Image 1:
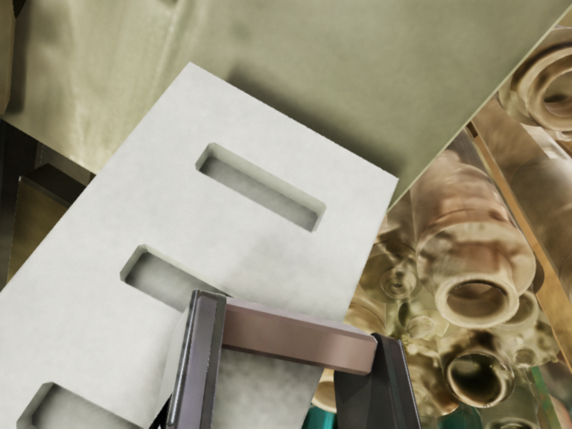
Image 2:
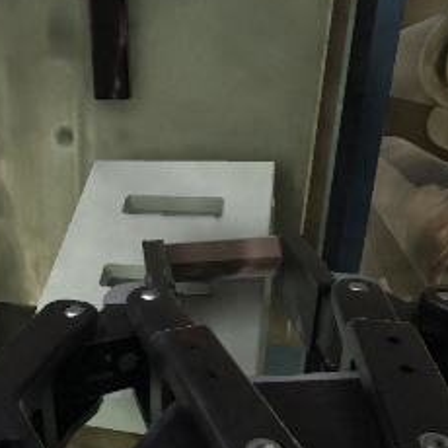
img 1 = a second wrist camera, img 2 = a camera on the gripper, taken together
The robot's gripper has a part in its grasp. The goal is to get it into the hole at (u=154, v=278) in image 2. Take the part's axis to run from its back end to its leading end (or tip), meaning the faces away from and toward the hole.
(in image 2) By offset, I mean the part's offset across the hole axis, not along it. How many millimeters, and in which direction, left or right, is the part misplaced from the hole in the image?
22.1 mm, right

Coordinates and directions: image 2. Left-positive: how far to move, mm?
22.1 mm

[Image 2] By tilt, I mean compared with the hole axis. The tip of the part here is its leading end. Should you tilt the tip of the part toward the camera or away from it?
toward

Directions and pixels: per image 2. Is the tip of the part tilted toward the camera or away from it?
away

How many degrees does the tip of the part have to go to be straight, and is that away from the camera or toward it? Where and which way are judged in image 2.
16°, toward the camera

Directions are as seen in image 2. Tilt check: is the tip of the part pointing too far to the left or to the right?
left

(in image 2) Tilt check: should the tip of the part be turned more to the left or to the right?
right

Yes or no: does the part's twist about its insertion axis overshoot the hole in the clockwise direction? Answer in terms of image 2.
No

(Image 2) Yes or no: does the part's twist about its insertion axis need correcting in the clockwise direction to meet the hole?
Yes

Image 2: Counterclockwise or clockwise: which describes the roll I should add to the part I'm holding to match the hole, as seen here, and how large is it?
Clockwise, 15°.

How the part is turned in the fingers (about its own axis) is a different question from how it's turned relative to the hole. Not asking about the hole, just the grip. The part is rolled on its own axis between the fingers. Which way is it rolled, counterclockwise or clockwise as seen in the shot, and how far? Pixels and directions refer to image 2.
Counterclockwise, 2°

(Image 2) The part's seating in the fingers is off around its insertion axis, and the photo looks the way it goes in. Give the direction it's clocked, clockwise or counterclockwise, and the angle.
counterclockwise, 2°

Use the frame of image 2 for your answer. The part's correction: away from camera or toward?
Away from the camera.

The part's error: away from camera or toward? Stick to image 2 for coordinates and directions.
Toward the camera.

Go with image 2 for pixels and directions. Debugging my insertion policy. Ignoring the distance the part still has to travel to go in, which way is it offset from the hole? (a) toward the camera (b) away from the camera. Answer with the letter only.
a
